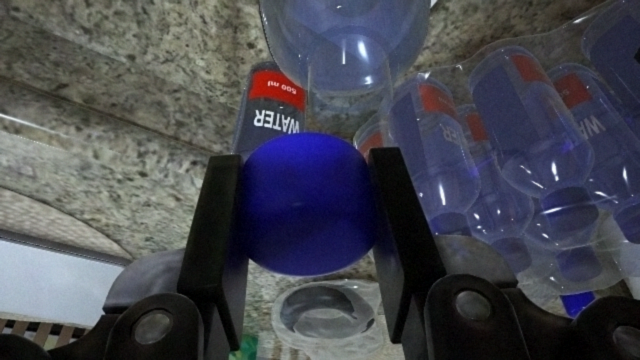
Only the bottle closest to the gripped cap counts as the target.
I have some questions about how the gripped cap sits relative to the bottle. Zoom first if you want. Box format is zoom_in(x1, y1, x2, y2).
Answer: zoom_in(110, 0, 450, 340)
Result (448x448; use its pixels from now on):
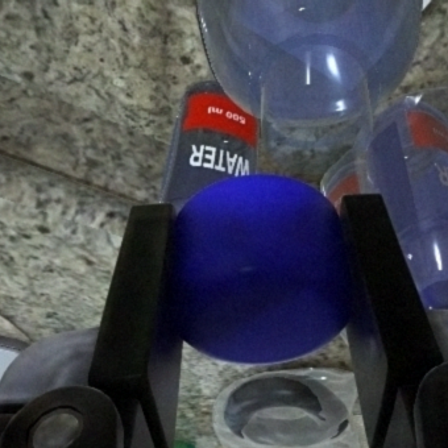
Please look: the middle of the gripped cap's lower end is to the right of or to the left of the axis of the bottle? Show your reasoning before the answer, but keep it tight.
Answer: Leading end at (257, 236), bottle at (315, 133)
Gap along the axis ≈ 30.5 mm
Pushed straight on, it lands at (262, 132)
Its miss has a component of 53.8 px to the left
Scale that way ≈ 4.45 px/mm
Offset = 53.8 / 4.45 = 12.1 mm
=> Left
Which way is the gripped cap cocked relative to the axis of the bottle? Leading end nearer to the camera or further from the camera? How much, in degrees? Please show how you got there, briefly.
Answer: If it were straight, the gripped cap would be seen about 50° from end-on
It's seen about 48° from end-on
Its rear end leans 50 - 48 = 2° nearer to the camera, so its leading end points further from the camera
=> Further, 2°
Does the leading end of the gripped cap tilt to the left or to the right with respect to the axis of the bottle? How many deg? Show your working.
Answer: Leading end at (257, 236)
20 mm back along its center line: (263, 329)
If it were straight, that would be at (253, 331)
The difference has a component of 9.4 px to the right
At about 6.22 px/mm, that's 9.4 / 6.22 = 1.5 mm
Its rear end leans asin(1.5 / 20) = 4° that way, so its leading end points to the left
=> Left, 4°
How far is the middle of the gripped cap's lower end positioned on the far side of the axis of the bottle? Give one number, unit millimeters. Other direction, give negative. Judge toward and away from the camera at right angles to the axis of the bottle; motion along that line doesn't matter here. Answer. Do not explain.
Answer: -0.5
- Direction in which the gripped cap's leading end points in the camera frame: [-0.07, -0.74, 0.67]
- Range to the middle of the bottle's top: 11.6 cm
